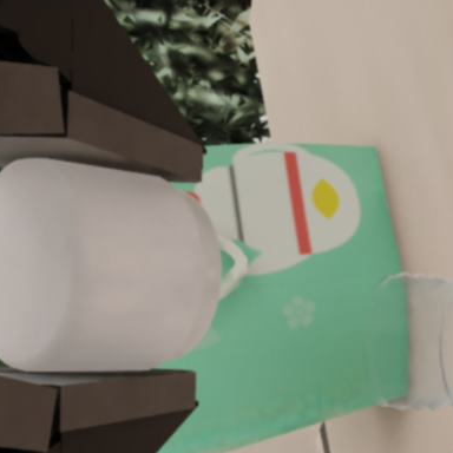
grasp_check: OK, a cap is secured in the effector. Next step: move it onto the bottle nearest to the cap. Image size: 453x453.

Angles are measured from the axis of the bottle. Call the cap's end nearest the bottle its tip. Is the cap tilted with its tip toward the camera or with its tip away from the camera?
It's tilted 27° with its tip away from the camera.
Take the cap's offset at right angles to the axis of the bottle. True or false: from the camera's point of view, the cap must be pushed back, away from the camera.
True
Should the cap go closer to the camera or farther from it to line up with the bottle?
Farther
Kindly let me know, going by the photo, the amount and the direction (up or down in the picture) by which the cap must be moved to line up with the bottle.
Down, 10.3 mm
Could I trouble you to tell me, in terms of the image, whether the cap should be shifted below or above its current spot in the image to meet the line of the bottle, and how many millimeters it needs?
Below, 10.3 mm
